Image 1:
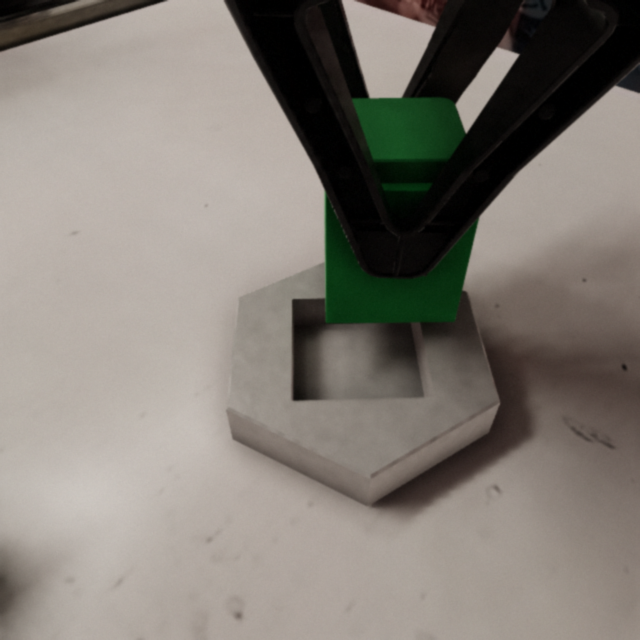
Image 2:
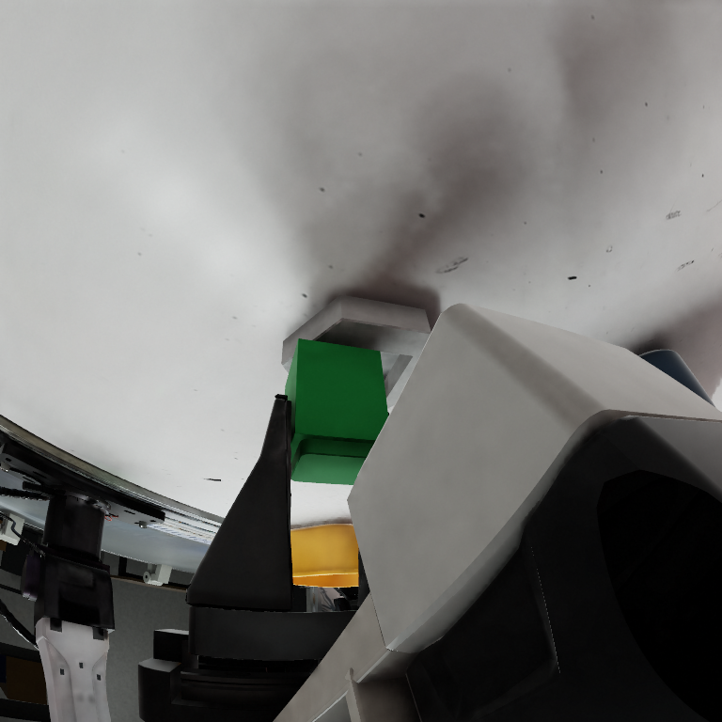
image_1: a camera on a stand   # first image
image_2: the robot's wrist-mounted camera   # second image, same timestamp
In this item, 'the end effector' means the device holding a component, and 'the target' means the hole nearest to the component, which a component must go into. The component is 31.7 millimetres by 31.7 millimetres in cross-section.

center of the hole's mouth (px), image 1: (357, 344)
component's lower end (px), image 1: (385, 279)
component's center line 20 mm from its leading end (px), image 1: (391, 217)
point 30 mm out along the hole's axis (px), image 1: (363, 252)
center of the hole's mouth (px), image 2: (364, 374)
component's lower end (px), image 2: (329, 369)
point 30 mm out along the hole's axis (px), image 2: (370, 435)
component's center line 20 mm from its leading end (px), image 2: (331, 412)
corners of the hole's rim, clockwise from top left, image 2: (336, 345), (413, 356), (386, 398), (319, 391)
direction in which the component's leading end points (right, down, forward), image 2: [-0.07, -0.79, 0.61]
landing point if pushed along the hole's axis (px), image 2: (329, 358)
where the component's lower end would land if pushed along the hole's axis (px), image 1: (383, 294)

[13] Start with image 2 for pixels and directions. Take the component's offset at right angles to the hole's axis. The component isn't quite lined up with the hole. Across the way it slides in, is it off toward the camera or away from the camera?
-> toward

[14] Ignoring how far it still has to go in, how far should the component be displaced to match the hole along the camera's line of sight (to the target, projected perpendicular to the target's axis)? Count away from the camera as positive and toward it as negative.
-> +13 mm

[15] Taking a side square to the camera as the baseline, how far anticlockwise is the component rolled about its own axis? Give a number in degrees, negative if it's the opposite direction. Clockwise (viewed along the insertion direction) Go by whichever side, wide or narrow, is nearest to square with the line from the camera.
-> -15

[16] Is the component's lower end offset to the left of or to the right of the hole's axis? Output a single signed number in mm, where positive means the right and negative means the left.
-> -14

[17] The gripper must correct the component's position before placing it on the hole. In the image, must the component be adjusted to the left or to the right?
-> To the right

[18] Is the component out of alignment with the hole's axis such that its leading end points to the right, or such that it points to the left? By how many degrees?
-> 0°

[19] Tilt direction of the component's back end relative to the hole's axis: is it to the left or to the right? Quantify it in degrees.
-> 0°
